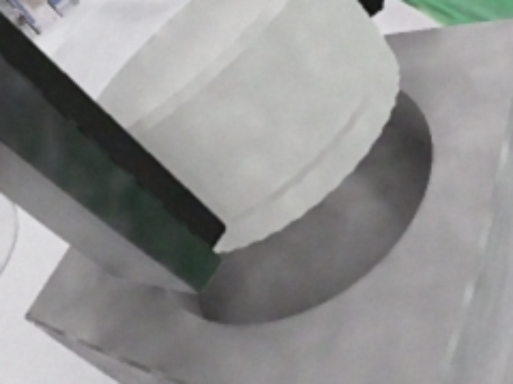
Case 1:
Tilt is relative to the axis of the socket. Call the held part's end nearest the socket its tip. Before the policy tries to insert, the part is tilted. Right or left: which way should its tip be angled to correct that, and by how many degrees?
Left, 5 degrees
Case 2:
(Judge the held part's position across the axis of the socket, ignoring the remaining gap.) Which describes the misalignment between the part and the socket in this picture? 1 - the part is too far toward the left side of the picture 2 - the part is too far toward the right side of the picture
2
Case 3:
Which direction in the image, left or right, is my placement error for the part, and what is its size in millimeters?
Right, 3.0 mm
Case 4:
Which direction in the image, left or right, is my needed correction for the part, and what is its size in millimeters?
Left, 3.0 mm
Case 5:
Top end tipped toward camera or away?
away
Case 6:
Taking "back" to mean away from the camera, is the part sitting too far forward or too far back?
too far back
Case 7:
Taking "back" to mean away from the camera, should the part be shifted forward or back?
forward
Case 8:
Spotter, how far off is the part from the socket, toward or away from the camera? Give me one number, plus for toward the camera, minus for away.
-1.8 mm
